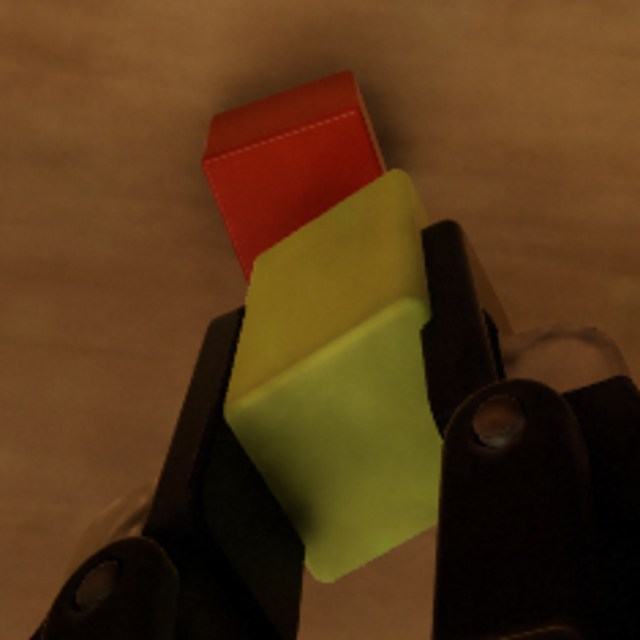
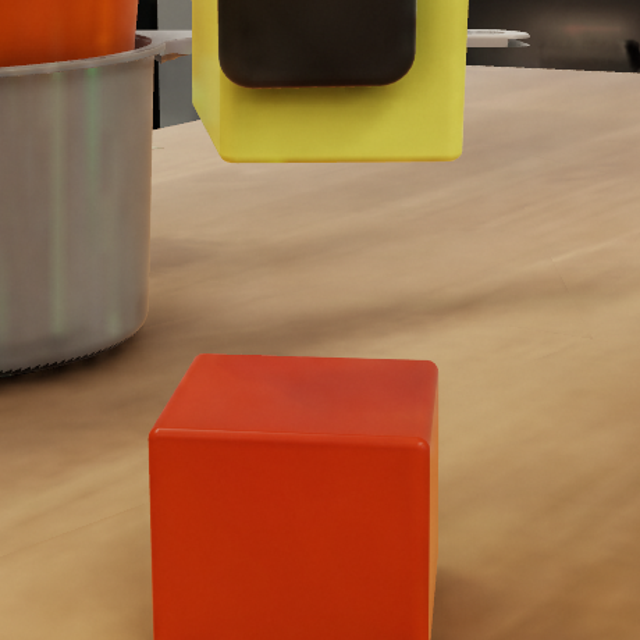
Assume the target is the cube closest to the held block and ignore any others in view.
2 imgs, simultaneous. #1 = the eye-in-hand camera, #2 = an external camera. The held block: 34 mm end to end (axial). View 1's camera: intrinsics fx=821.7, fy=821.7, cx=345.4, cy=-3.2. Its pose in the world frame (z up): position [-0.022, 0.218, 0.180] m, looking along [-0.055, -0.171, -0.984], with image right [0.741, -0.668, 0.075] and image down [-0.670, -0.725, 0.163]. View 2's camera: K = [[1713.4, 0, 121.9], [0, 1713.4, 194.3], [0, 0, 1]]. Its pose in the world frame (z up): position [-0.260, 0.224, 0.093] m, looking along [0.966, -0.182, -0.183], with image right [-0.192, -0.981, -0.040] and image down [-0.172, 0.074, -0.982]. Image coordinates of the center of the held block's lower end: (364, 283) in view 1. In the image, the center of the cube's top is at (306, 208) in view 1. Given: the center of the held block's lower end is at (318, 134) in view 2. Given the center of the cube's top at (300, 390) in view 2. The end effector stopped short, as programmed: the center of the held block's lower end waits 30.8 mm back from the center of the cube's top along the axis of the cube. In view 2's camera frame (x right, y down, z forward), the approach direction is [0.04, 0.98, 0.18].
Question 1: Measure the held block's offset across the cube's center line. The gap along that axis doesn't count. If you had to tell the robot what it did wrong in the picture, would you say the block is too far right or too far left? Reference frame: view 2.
I'd say it's too far right.
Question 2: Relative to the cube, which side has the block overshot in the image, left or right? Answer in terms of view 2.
Right
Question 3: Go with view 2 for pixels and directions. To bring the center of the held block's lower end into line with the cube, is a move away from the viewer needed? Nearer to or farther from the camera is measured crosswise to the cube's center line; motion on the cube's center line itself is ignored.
no
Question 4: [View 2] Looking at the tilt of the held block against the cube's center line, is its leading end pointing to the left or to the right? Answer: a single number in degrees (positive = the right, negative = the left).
-2
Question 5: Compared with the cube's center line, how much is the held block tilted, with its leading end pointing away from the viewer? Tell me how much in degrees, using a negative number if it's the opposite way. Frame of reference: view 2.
7
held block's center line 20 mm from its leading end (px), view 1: (365, 369)
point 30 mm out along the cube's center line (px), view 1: (311, 286)
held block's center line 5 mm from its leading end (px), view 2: (319, 95)
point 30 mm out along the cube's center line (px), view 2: (295, 151)
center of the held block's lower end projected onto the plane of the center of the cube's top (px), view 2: (323, 372)
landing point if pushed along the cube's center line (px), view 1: (349, 203)
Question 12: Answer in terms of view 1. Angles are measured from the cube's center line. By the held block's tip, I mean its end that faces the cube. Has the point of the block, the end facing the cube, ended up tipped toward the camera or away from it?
Toward the camera
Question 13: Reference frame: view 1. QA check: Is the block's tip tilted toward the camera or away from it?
The tip is tilted 4° toward the camera.
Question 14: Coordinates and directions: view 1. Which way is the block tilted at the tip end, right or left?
Right
